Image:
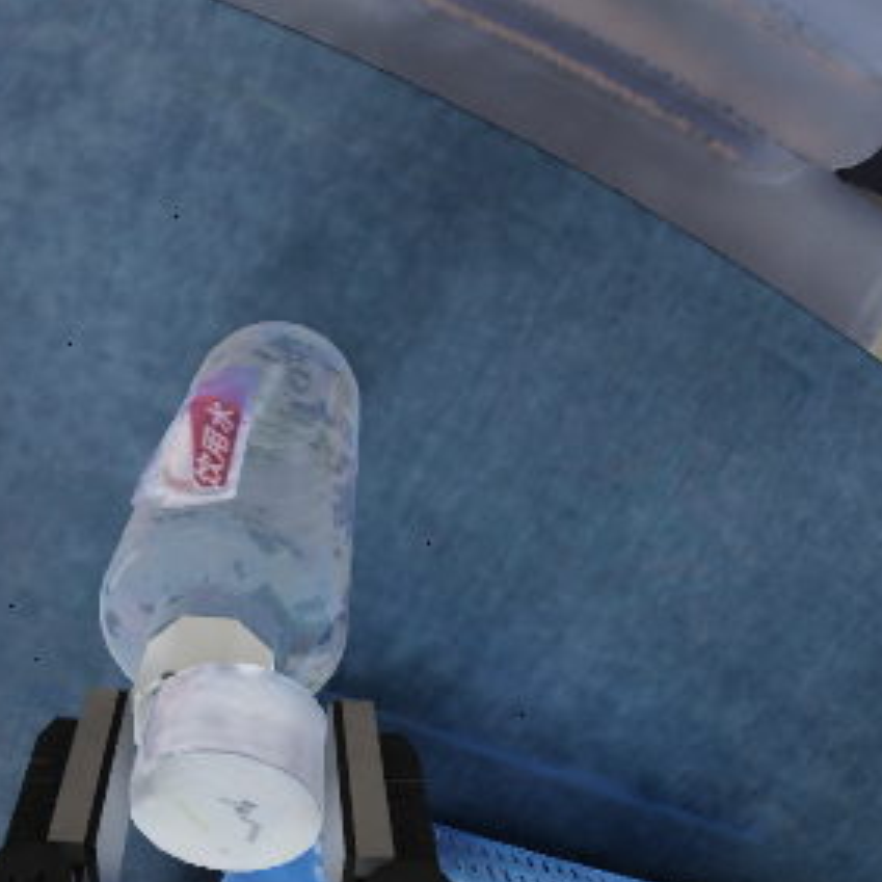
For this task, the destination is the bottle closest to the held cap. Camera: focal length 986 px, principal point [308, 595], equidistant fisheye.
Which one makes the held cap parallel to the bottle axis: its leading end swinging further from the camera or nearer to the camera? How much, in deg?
further, 6°

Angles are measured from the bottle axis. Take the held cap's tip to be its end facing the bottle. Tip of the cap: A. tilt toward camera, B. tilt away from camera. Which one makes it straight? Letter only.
B

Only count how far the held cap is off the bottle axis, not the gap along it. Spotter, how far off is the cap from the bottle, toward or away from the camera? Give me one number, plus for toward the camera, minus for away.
+7 mm

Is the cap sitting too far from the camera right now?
No

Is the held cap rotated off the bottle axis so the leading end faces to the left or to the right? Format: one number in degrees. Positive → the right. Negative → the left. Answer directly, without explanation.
-1

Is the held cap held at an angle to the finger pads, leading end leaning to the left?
no

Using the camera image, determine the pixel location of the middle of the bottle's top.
[196, 726]

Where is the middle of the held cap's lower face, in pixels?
[238, 724]

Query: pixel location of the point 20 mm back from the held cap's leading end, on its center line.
[224, 811]

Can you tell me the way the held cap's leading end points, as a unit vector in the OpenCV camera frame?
[0.07, -0.64, 0.77]

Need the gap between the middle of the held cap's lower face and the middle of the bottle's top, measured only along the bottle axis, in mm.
5 mm

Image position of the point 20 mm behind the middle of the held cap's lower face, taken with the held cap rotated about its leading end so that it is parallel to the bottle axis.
[224, 803]

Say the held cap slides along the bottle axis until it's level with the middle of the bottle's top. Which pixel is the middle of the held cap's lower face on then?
[241, 706]

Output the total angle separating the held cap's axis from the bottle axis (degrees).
6°
